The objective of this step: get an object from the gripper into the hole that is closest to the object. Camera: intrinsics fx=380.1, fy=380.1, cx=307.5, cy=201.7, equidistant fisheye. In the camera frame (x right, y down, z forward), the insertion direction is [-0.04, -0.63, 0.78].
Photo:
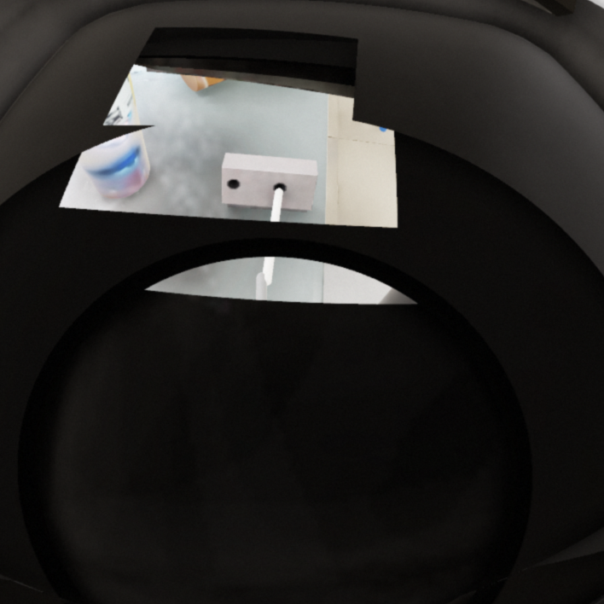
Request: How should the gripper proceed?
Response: It's lined up and straight, so push it straight in.
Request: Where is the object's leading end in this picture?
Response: (279, 189)
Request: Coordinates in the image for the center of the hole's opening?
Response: (279, 187)
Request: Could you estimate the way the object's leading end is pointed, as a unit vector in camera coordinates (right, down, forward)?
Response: [-0.03, -0.64, 0.77]
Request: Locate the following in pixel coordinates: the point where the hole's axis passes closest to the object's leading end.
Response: (279, 189)
